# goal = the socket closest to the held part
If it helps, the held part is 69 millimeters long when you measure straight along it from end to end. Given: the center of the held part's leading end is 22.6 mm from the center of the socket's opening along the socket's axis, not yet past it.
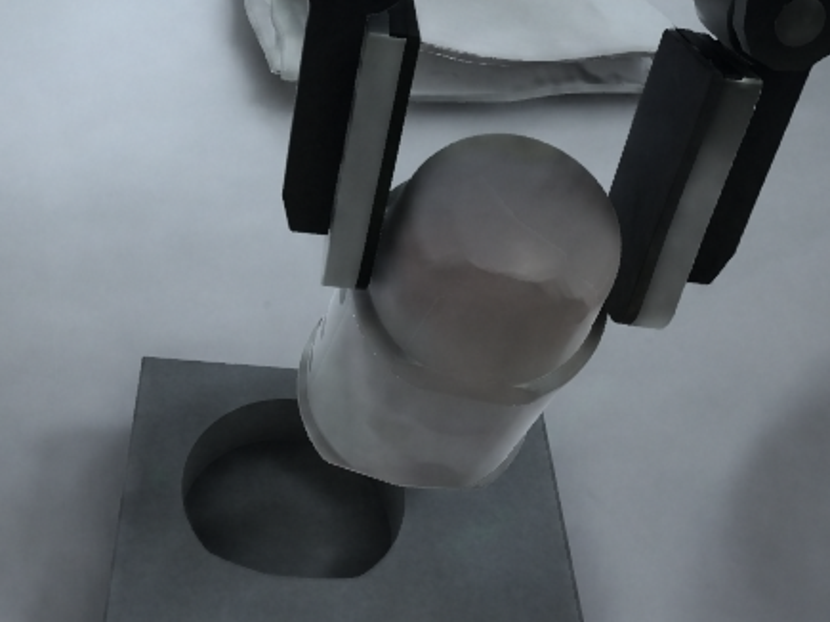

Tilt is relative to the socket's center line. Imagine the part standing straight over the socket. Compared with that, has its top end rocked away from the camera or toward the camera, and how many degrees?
Toward the camera, 19.7 degrees.
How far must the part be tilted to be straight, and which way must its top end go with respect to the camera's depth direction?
19.7 degrees, top end away from the camera
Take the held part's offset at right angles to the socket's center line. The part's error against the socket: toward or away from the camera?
Away
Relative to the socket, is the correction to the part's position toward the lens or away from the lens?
Toward the lens
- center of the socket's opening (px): [294, 487]
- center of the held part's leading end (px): [411, 392]
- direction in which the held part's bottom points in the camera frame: [-0.08, 0.36, 0.93]
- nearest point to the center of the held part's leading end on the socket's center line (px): [307, 420]
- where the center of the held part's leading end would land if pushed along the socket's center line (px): [390, 459]
